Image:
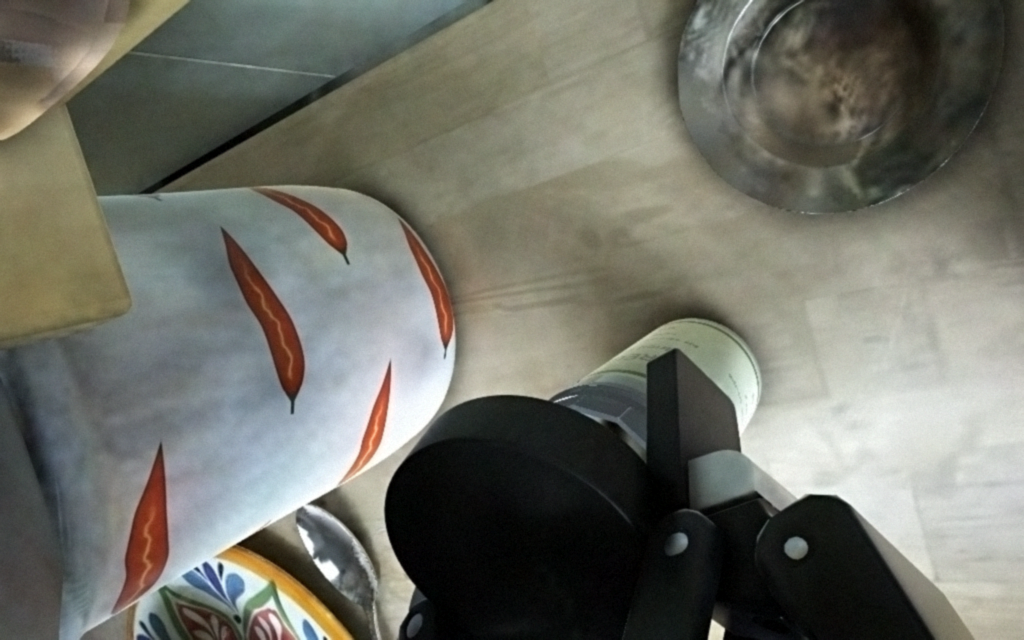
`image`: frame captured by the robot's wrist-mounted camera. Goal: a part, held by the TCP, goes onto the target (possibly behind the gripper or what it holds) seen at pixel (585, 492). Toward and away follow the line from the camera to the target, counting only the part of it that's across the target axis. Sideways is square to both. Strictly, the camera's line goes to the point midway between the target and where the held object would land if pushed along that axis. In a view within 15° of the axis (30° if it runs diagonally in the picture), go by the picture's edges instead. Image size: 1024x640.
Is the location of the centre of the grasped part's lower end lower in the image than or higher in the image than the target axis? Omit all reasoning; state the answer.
higher
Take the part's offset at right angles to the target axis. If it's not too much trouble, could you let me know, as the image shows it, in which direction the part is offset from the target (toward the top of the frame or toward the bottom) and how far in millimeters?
Toward the top of the frame, 4.9 mm
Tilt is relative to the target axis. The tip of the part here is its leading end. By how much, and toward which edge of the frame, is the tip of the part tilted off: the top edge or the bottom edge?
15° toward the top edge
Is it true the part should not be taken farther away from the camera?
No
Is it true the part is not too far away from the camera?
Yes
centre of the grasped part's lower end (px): (537, 507)
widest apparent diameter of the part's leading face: 273 px
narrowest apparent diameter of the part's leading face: 190 px
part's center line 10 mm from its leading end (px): (518, 545)
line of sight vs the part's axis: 47°
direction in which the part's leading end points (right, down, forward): [0.36, -0.45, 0.82]
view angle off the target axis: 36°
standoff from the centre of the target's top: 36.4 mm
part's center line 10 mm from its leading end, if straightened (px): (510, 532)
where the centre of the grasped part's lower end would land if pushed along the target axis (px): (609, 438)
